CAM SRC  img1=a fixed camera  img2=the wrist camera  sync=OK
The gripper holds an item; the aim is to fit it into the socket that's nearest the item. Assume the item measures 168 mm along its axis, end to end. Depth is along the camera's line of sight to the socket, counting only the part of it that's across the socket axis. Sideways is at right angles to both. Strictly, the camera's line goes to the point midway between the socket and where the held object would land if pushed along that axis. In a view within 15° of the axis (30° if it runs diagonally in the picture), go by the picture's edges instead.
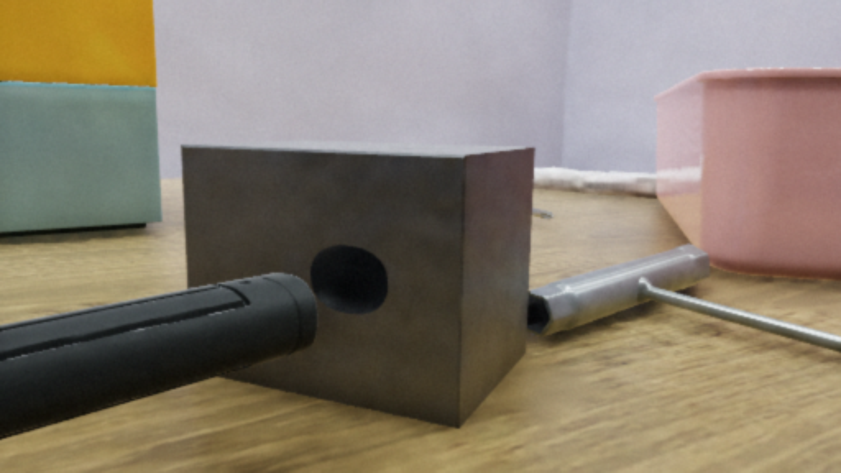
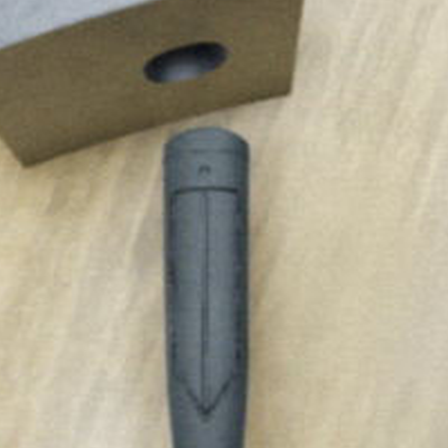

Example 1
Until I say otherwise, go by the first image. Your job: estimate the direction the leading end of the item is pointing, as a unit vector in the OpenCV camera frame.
[0.63, -0.10, 0.77]
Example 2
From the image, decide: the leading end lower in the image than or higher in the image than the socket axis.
Lower
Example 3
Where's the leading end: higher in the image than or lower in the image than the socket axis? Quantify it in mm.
1.4 mm lower
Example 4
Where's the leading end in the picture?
(293, 310)
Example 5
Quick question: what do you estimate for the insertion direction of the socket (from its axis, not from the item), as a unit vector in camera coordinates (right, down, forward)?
[0.41, -0.15, 0.90]
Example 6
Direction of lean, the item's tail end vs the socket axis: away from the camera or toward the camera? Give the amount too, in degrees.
13 degrees away
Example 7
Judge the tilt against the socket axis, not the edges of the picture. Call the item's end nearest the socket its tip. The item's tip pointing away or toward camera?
toward
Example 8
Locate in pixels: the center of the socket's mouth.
(348, 279)
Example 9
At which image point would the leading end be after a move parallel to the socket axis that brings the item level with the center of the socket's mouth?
(347, 287)
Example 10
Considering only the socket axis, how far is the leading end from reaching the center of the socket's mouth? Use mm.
19.8 mm
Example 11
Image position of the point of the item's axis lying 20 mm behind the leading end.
(199, 332)
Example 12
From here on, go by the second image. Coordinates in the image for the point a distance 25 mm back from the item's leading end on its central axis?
(205, 245)
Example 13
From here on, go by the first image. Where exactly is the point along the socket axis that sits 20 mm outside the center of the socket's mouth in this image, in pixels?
(293, 302)
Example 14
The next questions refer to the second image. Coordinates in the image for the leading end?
(206, 139)
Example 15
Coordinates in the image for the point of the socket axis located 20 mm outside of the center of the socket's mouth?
(207, 136)
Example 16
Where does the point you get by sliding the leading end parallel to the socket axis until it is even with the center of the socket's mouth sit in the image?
(185, 67)
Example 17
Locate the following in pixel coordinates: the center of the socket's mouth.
(185, 63)
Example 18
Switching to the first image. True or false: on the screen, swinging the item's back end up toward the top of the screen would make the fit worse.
True
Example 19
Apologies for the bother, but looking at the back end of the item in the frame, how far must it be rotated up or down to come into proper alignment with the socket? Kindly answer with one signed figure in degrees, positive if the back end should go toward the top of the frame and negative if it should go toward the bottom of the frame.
-8°
